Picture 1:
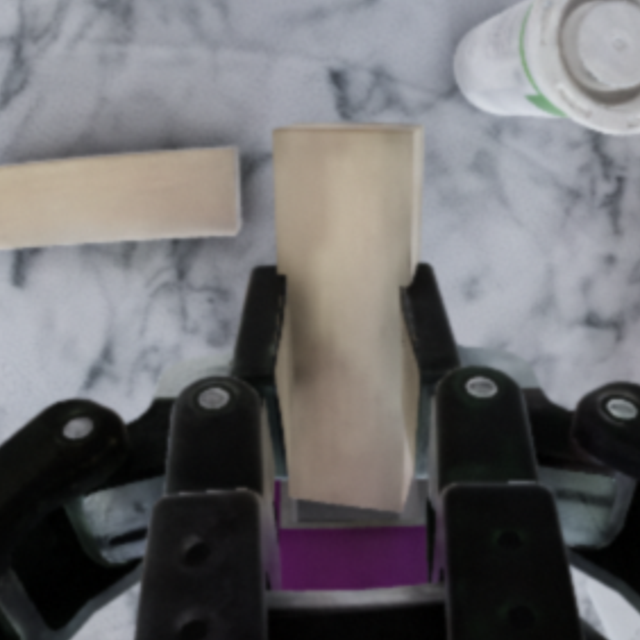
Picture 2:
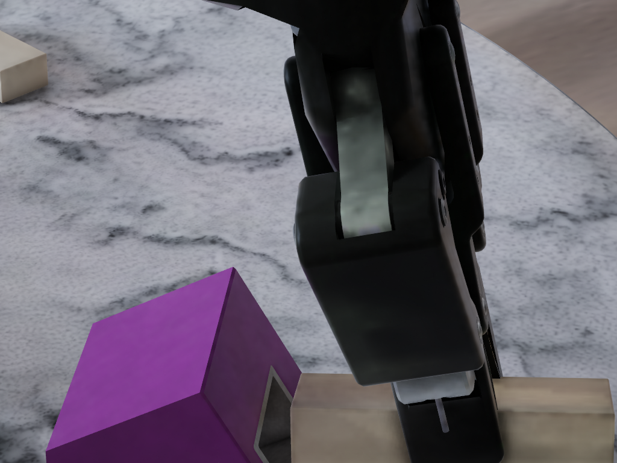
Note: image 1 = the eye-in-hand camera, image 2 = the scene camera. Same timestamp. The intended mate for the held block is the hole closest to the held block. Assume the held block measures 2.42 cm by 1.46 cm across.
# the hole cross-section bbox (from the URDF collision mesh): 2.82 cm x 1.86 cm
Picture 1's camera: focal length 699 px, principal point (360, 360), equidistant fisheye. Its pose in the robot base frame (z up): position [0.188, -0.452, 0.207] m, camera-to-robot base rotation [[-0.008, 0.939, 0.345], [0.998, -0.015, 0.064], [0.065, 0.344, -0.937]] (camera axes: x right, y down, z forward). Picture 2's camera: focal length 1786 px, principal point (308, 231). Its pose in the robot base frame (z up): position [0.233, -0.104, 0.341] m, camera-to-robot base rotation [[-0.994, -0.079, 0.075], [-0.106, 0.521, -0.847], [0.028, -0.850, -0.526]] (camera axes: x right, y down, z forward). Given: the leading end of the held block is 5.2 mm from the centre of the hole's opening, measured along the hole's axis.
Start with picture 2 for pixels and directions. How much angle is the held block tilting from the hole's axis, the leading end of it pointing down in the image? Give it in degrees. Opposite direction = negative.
-21.1
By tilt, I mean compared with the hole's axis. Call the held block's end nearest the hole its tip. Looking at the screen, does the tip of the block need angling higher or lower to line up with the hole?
Lower
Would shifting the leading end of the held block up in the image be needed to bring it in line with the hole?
no
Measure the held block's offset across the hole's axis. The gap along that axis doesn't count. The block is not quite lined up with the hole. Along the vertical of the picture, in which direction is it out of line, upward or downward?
Upward
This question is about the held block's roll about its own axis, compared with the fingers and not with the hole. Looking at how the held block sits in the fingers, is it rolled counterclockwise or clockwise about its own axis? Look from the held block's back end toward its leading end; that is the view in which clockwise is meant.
clockwise
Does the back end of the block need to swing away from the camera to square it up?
No
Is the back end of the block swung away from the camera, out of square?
Yes
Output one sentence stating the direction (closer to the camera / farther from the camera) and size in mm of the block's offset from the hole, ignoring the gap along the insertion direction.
The block is 1 mm closer to the camera.
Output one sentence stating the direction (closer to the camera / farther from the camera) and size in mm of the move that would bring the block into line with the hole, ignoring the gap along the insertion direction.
Move it 1 mm farther from the camera.
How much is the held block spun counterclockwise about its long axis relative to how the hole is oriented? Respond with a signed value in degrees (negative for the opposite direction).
-15.8
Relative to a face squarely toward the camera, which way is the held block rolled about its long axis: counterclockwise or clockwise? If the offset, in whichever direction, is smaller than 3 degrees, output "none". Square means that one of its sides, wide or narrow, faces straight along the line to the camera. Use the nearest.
counterclockwise
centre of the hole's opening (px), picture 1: (354, 483)
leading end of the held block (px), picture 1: (352, 486)
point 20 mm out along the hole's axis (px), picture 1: (357, 434)
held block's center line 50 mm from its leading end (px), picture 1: (351, 261)
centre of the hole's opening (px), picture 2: (284, 437)
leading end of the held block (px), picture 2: (296, 418)
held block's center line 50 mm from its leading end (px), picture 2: (504, 422)
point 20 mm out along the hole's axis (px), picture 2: (357, 411)
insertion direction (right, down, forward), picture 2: [-0.88, 0.36, 0.33]
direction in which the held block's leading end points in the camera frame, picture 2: [-0.99, -0.01, 0.10]
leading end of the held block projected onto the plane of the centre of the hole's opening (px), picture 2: (277, 424)
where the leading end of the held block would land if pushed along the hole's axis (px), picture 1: (351, 498)
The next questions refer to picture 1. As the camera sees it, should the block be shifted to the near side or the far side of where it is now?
the far side
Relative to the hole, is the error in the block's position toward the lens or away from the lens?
Toward the lens
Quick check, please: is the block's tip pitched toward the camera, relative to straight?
Yes
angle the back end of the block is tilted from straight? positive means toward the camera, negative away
-25.5°
